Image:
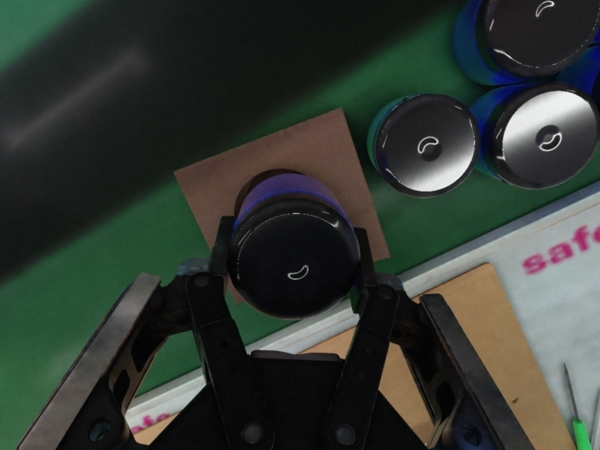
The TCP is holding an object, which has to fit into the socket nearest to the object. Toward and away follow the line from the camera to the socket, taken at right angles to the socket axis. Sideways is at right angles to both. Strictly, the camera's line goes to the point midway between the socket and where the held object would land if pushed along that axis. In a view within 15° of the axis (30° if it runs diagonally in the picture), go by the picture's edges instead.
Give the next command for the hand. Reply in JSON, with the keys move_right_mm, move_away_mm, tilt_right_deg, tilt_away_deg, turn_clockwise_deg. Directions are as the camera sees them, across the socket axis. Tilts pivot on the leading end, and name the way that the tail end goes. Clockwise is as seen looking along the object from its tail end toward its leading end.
{"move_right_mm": -6.4, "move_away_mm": 3.2, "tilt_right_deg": -8, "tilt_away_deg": 1, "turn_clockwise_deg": 0}
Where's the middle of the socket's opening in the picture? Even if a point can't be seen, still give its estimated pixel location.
(282, 217)
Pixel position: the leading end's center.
(291, 224)
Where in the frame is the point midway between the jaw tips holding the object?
(293, 229)
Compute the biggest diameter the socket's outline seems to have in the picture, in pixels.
99
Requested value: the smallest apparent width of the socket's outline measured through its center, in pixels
93
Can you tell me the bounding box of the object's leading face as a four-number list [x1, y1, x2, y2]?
[238, 173, 342, 271]
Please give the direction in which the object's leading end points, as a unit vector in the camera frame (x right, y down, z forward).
[-0.09, -0.33, 0.94]
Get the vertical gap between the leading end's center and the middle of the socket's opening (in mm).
15.4
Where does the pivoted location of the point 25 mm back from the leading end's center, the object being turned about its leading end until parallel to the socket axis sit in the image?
(285, 240)
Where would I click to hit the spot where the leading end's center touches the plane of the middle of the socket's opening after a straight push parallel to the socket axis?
(294, 216)
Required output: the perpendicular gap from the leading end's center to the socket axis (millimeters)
7.1
